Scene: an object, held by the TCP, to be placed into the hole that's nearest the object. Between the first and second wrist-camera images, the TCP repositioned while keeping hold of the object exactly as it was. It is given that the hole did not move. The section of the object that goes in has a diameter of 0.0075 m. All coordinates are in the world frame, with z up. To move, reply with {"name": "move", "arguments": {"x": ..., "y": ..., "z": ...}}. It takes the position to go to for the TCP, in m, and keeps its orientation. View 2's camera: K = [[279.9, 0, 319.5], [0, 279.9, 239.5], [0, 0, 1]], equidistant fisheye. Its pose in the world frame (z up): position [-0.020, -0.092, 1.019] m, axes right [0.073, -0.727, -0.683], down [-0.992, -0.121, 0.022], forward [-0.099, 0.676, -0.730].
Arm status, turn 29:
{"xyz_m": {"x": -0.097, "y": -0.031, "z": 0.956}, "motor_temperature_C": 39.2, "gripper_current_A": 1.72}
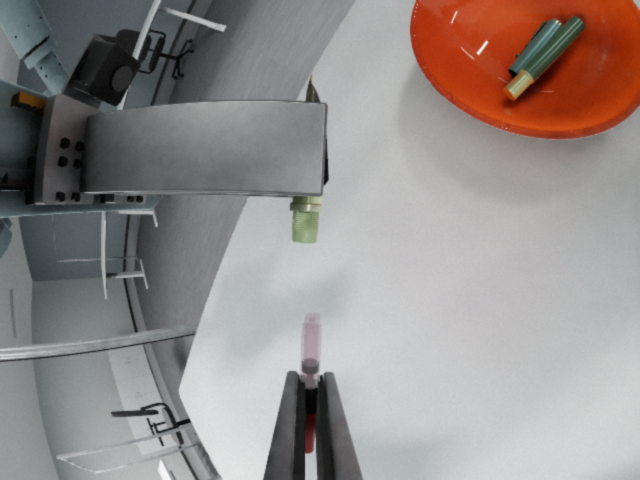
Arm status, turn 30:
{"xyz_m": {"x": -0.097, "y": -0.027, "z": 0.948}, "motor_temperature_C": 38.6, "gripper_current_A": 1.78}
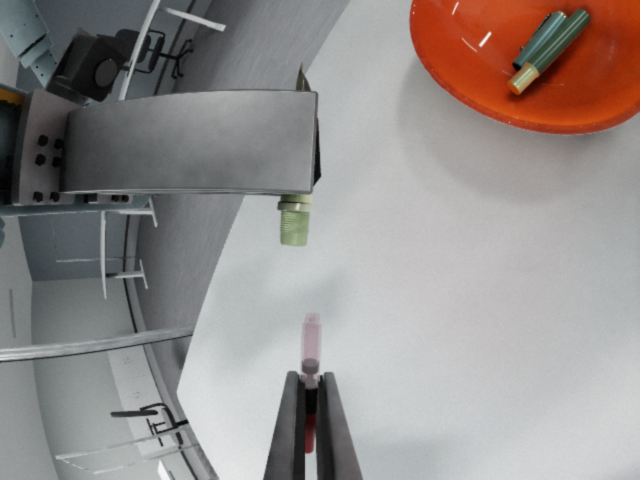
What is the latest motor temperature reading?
38.6 C

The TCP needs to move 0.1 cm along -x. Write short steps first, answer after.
Now at {"x": -0.097, "y": -0.027, "z": 0.948}
Move by {"x": -0.001, "y": 0.000, "z": 0.000}
x: -0.097 - 0.001 = -0.098
y: -0.027 + 0.000 = -0.027
z: 0.948 + 0.000 = 0.948
=> {"name": "move", "arguments": {"x": -0.098, "y": -0.027, "z": 0.948}}

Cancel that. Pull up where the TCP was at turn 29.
{"x": -0.097, "y": -0.031, "z": 0.956}
